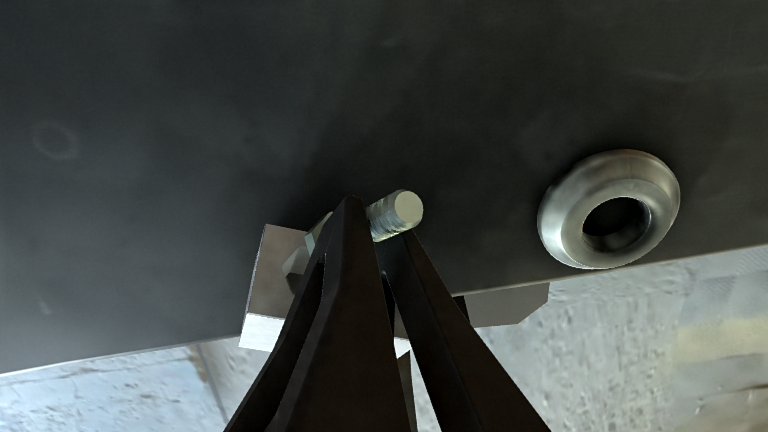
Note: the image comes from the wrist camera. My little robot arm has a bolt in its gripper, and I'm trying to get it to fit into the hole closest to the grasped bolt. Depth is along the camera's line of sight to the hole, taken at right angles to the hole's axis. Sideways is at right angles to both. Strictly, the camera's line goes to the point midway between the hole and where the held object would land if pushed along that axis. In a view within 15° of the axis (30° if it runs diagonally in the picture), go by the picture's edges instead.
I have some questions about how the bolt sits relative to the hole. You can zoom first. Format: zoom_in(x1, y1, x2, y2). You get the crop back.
zoom_in(160, 90, 460, 390)
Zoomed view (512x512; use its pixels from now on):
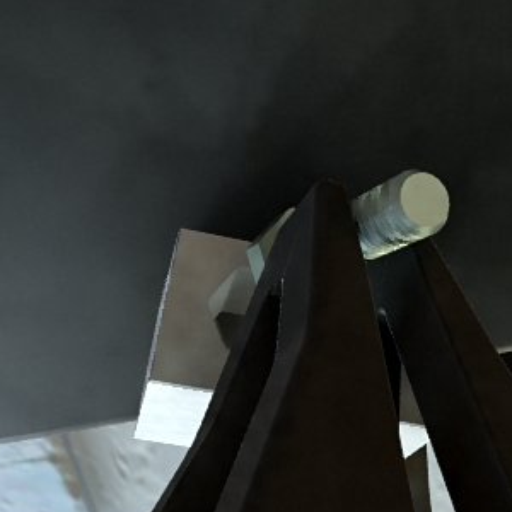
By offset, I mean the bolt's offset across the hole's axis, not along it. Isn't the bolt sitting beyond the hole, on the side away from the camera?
Yes
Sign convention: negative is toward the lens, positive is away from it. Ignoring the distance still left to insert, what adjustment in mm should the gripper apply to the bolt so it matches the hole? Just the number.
-3.9
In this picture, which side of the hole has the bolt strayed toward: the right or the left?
It has strayed toward the right.
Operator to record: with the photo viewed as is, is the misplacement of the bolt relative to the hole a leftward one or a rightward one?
Rightward
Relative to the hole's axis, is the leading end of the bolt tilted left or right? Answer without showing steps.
left
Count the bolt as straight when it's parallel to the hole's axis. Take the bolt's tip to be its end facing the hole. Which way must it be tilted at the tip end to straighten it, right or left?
right
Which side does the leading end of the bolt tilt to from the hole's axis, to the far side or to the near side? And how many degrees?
5.0° to the far side
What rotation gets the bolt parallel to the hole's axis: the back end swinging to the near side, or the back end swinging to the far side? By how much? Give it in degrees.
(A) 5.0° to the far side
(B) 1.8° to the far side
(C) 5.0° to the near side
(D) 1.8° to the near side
A
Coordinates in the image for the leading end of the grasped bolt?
(291, 264)
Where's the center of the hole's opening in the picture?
(257, 310)
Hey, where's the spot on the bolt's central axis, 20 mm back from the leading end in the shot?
(344, 238)
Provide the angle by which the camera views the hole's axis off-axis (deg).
21.8
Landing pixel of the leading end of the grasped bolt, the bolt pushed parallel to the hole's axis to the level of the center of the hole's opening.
(275, 295)
